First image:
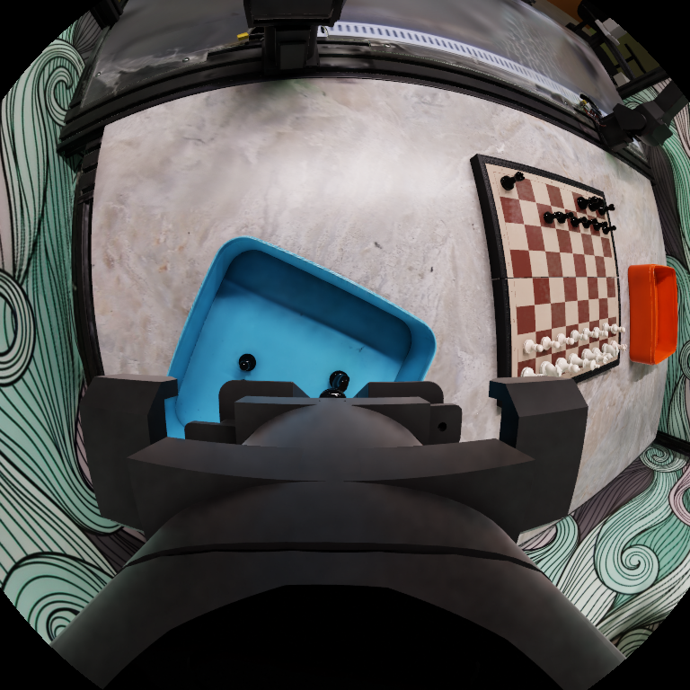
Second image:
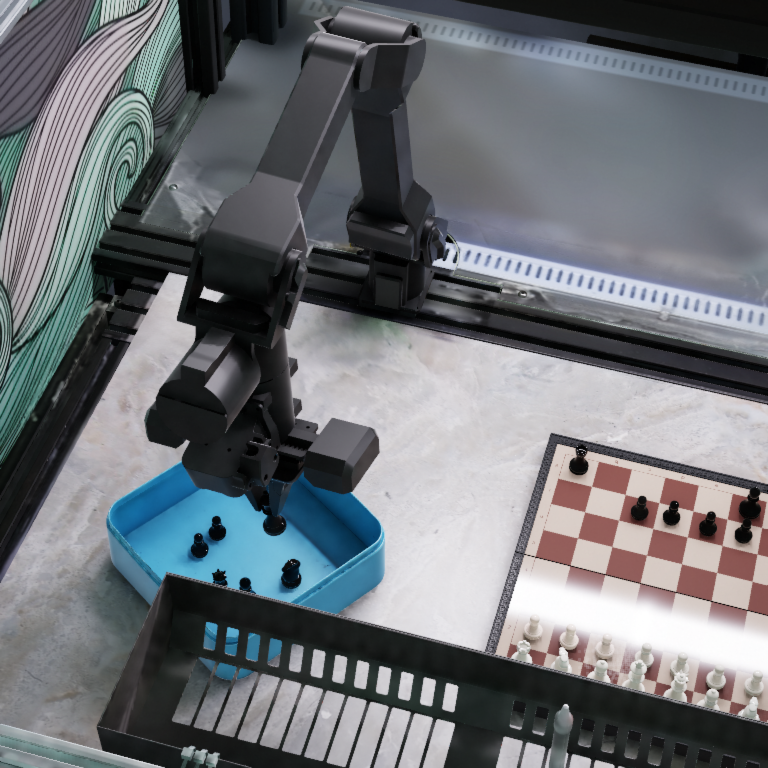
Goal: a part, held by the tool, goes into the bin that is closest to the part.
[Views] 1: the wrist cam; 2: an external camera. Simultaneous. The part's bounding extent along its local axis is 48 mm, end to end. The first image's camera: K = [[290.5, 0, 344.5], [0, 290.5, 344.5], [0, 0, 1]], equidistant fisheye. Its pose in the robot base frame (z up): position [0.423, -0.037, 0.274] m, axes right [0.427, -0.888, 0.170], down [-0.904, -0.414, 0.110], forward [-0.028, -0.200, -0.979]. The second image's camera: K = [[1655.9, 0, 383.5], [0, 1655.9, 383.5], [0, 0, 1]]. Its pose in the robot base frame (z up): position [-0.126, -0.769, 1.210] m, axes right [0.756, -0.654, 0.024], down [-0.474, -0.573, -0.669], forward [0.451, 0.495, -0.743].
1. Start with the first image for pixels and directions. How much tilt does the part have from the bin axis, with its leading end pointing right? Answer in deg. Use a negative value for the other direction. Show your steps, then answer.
Leading end at (332, 401)
10 mm back along its center line: (332, 406)
If it were straight, that would be at (334, 405)
The difference has a component of 2.2 px left
At about 1.53 px/mm, that's 2.2 / 1.53 = 1.4 mm
Its back end leans asin(1.4 / 10) = 8° that way, so its leading end points right
Answer: 8
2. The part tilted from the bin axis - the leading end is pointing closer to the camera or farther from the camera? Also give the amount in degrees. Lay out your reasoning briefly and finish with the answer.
If it were straight, the part would be seen about 19° from end-on
It's seen about 20° from end-on
Its back end leans 20 - 19 = 1° farther from the camera, so its leading end points closer to the camera
Answer: 1° closer
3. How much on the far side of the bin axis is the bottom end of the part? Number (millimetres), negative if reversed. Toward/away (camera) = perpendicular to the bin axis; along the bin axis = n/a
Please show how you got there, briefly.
The first image: leading end at (332, 401), bin at (288, 395)
The second image: leading end at (275, 527), bin at (245, 521)
Let g be the gap along the axis, d the offset away from the first image's camera, and s the offset to the right in the first image
s ≈ 29.3 mm
In the first image it looks 2.1 mm out along the axis: 0.28 g + 0.93 d - 0.24 s = 2.1
In the second image it looks -6.3 mm out along the axis: 0.61 g - 0.74 d - 0.28 s = -6.3
Solving: g = 11.0 mm, d = 6.5 mm
Answer: 6.5
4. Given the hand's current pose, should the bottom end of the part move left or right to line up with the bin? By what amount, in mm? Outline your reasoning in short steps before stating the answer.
Leading end at (332, 401), bin at (288, 395)
Gap along the axis ≈ 11.3 mm
Pushed straight in, it lands at (330, 396)
Its miss has a component of 41.0 px right
Scale that way ≈ 1.4 px/mm
Offset = 41.0 / 1.4 = 29.3 mm
Answer: 29.3 mm left
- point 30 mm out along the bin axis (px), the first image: (287, 409)
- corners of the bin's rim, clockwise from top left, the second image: (98, 512), (264, 411), (392, 531), (223, 646)
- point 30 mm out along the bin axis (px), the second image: (243, 500)
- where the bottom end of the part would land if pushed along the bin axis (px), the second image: (275, 535)
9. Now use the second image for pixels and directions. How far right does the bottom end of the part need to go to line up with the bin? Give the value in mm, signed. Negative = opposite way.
-25.3
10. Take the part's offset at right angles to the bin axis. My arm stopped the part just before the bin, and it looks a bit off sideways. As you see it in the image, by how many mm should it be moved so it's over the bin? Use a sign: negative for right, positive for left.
+25.3 mm
